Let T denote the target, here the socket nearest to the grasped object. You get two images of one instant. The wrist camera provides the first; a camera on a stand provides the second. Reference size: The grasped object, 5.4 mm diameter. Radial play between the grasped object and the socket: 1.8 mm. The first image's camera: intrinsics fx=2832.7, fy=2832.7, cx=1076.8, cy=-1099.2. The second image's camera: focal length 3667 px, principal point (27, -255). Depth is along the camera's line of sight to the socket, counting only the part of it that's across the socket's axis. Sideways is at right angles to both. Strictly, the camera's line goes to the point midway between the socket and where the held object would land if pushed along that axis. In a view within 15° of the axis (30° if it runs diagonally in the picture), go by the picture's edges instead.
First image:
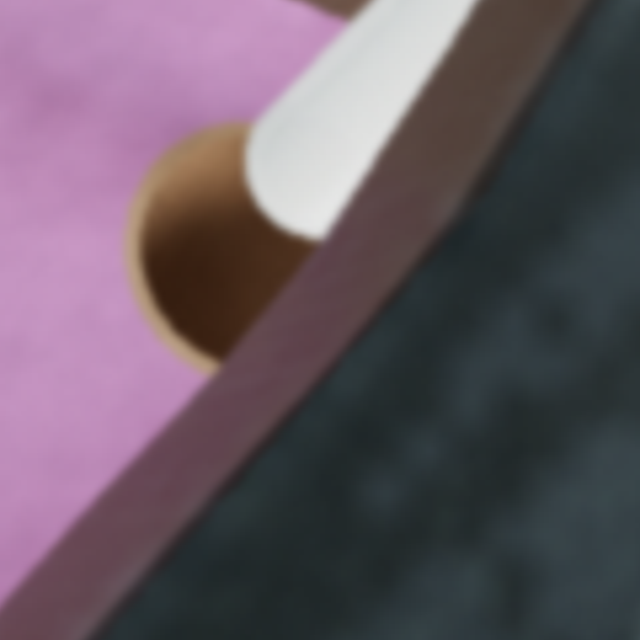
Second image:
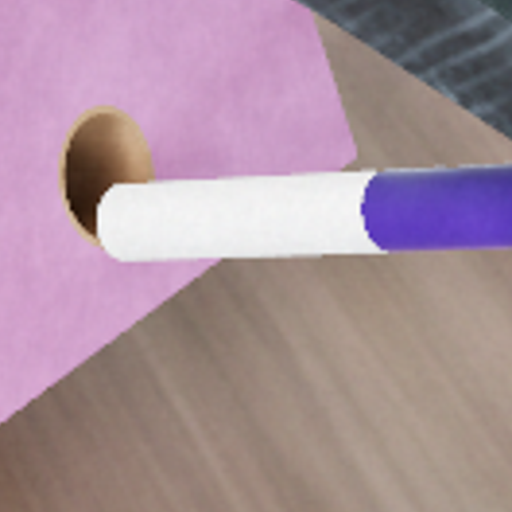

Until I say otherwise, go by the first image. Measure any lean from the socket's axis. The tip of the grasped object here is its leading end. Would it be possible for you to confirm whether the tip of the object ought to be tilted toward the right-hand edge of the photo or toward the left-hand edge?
It ought to be tilted toward the right-hand edge.
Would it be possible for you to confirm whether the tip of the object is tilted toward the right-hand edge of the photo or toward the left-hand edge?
It is tilted toward the left-hand edge.
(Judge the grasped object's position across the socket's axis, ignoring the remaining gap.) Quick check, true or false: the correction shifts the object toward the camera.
True
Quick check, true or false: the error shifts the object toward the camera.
False
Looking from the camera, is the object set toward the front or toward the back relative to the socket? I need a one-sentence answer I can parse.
It is set toward the back.
